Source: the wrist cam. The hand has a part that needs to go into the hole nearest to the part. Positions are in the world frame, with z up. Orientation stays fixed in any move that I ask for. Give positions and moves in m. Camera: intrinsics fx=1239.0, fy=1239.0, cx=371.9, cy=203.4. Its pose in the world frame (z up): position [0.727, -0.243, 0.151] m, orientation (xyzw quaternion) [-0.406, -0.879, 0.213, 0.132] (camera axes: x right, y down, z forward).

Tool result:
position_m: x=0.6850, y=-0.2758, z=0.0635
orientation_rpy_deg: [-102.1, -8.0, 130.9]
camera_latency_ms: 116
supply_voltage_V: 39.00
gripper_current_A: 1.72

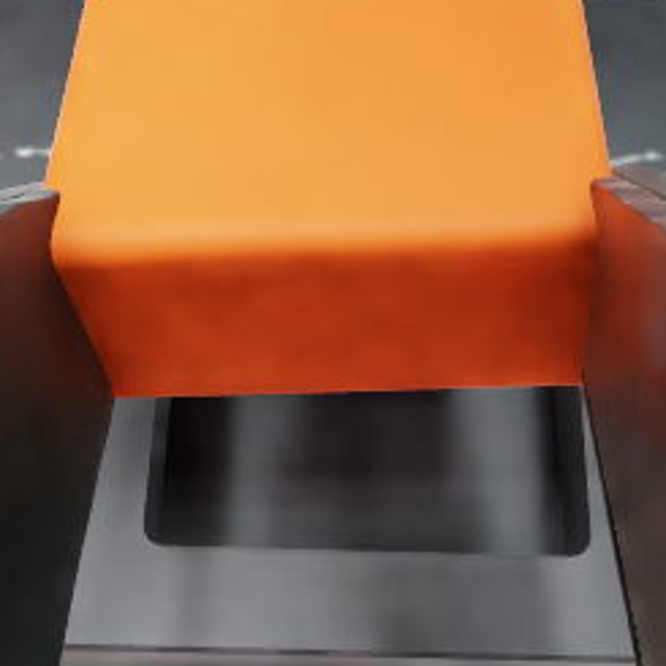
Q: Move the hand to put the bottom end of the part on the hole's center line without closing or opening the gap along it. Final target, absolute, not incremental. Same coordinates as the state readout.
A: x=0.6875, y=-0.2690, z=0.0635
